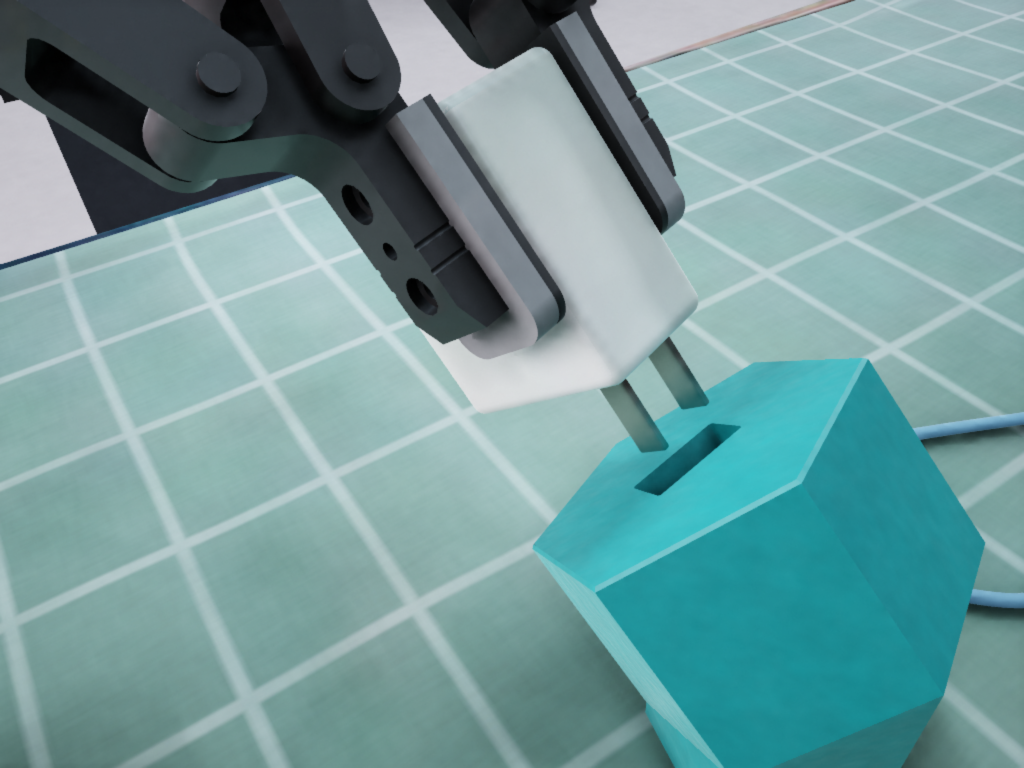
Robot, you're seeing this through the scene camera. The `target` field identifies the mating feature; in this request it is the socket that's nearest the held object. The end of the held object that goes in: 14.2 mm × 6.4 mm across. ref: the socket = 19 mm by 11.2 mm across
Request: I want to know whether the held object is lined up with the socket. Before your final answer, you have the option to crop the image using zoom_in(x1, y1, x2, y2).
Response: zoom_in(350, 180, 810, 640)
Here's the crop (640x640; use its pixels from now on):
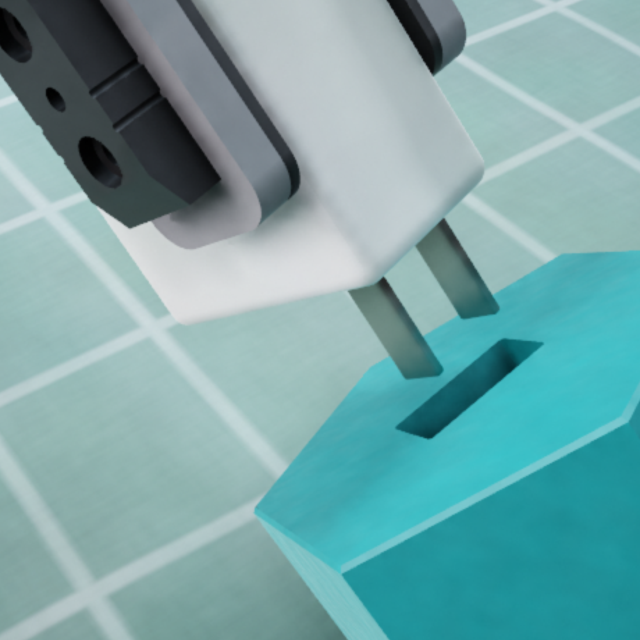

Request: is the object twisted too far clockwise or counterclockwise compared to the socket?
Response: counterclockwise

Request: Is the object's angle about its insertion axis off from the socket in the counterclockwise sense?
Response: Yes.

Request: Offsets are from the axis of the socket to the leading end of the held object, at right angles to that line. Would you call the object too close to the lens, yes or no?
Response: No

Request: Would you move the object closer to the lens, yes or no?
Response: Yes

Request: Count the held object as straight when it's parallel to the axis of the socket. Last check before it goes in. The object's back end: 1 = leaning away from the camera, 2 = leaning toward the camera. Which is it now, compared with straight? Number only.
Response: 2

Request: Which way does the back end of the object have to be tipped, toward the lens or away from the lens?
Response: Away from the lens

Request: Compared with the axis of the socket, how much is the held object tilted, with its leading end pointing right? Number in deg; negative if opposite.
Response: -2

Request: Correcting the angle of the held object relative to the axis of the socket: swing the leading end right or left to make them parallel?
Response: Right

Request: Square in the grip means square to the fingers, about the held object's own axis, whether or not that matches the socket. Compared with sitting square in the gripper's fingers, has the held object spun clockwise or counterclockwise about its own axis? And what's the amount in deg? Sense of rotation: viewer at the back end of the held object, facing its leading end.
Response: Counterclockwise, 1 degree
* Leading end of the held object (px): x=454, y=344
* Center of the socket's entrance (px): x=467, y=386
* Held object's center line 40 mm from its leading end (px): x=280, y=73
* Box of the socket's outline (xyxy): [393, 338, 546, 440]
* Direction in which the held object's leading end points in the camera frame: [0.55, 0.81, 0.21]
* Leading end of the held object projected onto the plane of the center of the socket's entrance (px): x=476, y=377
